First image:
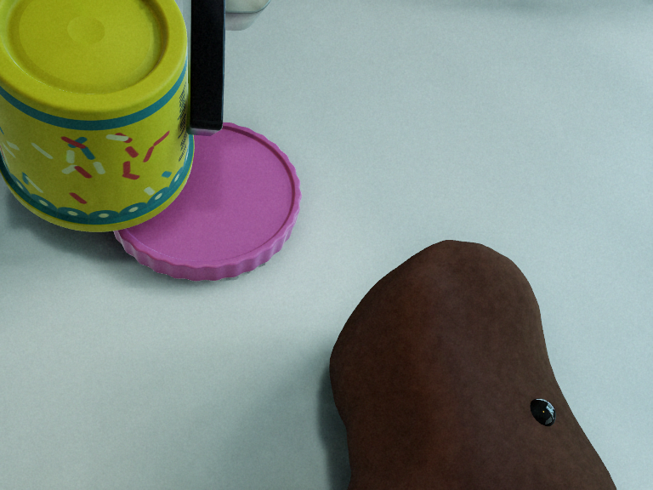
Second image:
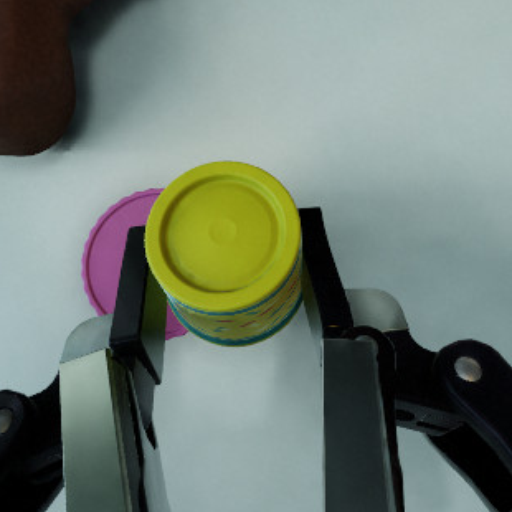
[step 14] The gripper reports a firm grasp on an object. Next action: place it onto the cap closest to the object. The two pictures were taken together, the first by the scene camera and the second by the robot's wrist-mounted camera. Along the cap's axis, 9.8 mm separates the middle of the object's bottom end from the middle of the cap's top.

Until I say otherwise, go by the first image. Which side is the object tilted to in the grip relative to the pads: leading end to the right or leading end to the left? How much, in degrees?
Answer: 0°
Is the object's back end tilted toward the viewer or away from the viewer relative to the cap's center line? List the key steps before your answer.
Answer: Leading end at (99, 148)
30 mm back along its center line: (91, 79)
If it were straight, that would be at (79, 52)
The difference has a component of 23.6 px toward the viewer
At about 3.07 px/mm, that's 23.6 / 3.07 = 7.7 mm
Its back end leans asin(7.7 / 30) = 15° that way, so its leading end points away from the viewer
So: Toward
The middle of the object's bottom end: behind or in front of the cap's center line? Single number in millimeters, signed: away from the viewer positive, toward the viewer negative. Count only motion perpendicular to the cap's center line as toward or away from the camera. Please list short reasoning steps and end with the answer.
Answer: Leading end at (99, 148), cap at (205, 189)
Gap along the axis ≈ 9.8 mm
Pushed straight on, it lands at (105, 174)
Its miss has a component of 22.9 px away from the viewer
Scale that way ≈ 2.81 px/mm
Offset = 22.9 / 2.81 = 8.1 mm
So: 8.1
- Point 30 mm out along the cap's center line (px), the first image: (204, 107)
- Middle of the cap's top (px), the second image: (158, 262)
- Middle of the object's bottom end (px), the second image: (236, 272)
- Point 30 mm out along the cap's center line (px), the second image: (145, 262)
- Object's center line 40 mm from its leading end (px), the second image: (225, 238)
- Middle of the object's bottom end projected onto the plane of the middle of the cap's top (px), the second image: (235, 271)
